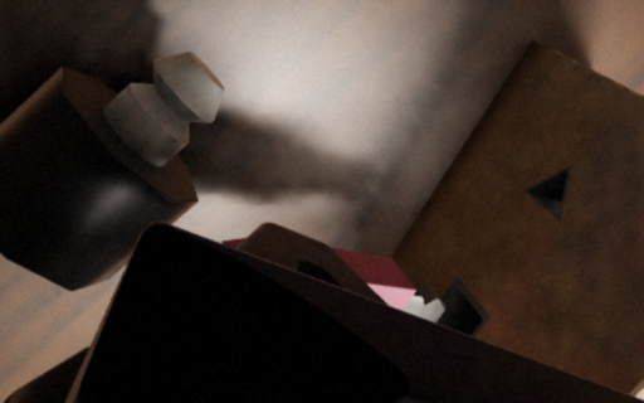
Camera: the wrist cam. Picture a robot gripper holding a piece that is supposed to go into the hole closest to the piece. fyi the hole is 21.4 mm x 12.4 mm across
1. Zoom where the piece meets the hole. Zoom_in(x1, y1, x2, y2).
zoom_in(350, 203, 550, 403)
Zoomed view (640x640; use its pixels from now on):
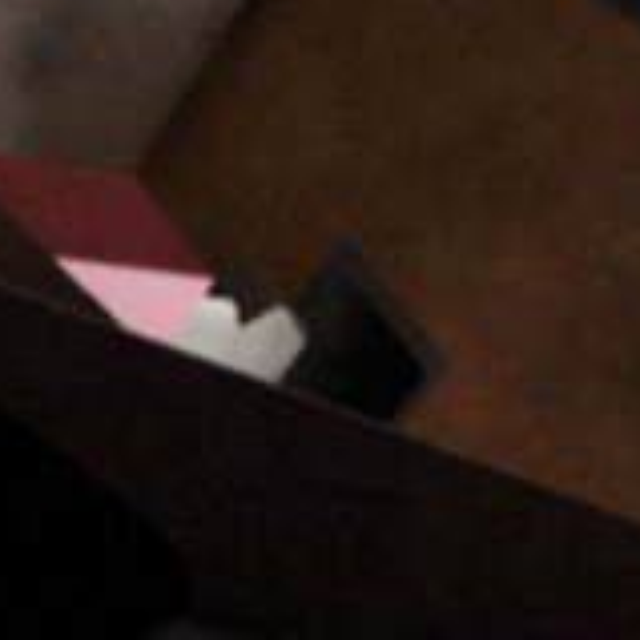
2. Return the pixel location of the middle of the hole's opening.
(307, 414)
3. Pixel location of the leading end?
(265, 354)
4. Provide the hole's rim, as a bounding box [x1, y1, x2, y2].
[202, 263, 427, 565]
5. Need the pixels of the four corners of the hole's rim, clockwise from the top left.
(338, 263), (427, 372), (277, 565), (202, 450)
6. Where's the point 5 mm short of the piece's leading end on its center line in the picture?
(217, 349)
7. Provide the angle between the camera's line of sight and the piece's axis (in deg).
43
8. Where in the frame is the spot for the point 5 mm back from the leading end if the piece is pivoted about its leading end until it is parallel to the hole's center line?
(217, 348)
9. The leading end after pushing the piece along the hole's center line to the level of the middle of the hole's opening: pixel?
(379, 369)
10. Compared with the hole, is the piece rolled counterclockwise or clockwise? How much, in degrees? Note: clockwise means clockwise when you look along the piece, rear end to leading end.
2° counterclockwise
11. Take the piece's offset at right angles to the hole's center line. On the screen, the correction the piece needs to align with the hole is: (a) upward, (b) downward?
(b) downward
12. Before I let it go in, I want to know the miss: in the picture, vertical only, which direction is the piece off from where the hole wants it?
Up
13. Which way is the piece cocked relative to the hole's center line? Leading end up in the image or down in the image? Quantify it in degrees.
1° up
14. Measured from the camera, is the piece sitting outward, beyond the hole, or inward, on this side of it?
Inward
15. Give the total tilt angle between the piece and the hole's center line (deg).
1
